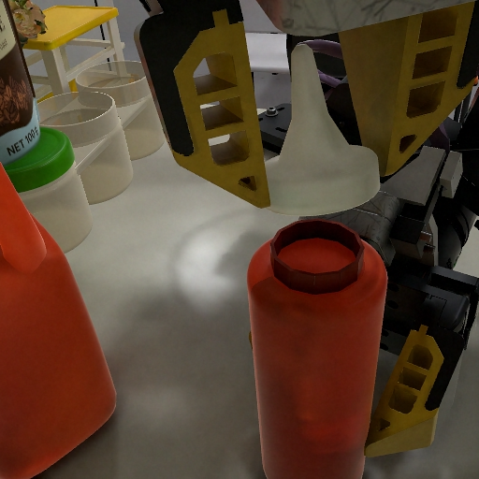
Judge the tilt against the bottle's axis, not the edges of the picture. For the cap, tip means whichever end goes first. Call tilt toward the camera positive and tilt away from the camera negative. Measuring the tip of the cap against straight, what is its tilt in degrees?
+13.7°
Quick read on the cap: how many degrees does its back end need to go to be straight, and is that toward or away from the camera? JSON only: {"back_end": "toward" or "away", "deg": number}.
{"back_end": "toward", "deg": 13.7}
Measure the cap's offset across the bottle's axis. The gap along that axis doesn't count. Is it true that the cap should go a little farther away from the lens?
Yes
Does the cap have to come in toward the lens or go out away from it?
out
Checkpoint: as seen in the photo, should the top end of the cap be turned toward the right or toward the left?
right
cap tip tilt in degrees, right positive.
8.1
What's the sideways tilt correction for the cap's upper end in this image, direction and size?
Right, 8.1°
